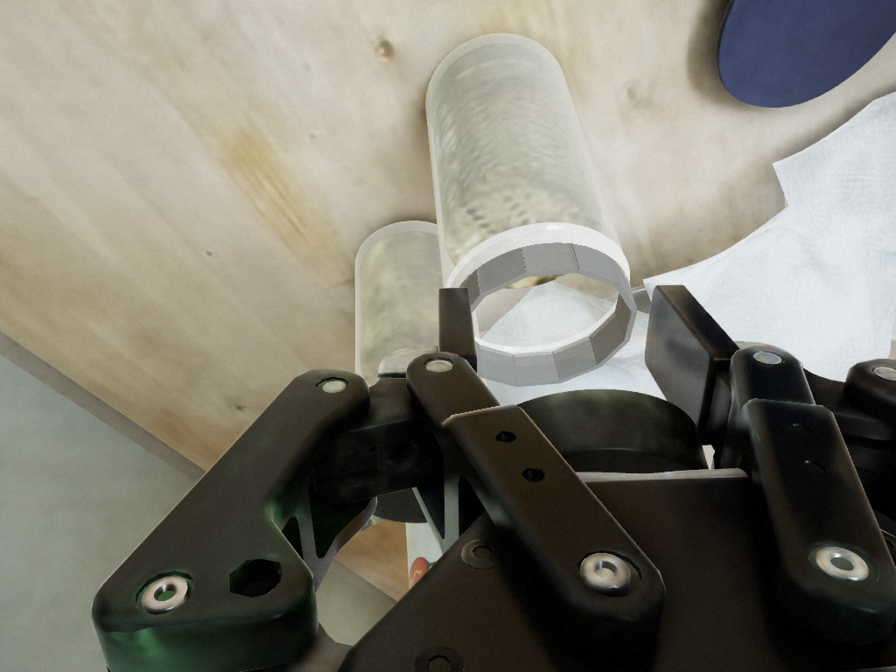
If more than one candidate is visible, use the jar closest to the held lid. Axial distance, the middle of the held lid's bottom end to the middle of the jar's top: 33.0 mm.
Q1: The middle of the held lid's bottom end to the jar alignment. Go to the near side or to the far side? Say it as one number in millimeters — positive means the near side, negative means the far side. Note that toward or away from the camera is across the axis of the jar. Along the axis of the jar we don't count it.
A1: 2
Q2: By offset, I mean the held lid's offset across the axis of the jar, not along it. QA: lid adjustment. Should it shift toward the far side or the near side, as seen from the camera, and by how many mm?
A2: Near side, 2 mm
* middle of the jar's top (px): [544, 334]
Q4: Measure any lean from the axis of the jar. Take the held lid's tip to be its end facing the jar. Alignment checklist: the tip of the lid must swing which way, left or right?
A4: left
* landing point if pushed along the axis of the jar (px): [549, 338]
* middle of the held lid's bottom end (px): [577, 456]
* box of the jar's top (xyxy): [455, 270, 635, 387]
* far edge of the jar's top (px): [556, 384]
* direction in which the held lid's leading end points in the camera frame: [-0.03, -0.77, 0.64]
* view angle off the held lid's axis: 61.0°
